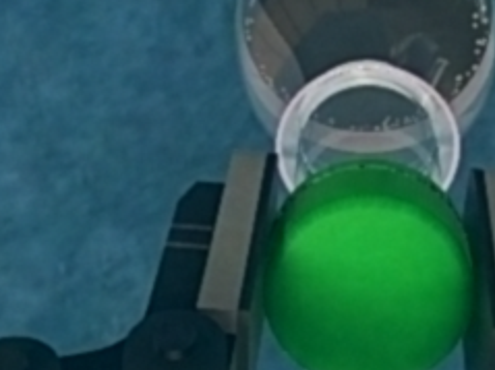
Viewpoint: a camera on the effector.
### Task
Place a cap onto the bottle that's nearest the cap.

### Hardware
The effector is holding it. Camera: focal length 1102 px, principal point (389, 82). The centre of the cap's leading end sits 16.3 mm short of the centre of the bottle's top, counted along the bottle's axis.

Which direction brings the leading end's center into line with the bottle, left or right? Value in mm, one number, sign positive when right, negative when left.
0.0
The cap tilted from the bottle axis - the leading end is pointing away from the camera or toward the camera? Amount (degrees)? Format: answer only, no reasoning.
Away, 8.7 degrees
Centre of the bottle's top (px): (368, 193)
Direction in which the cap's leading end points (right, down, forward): [-0.02, -0.23, 0.97]
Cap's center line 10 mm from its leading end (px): (368, 279)
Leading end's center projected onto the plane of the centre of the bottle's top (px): (368, 203)
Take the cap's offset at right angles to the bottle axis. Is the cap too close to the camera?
No.
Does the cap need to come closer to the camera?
Yes.
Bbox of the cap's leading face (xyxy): [268, 157, 467, 344]
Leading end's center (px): (368, 253)
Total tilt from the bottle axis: 8.7 degrees
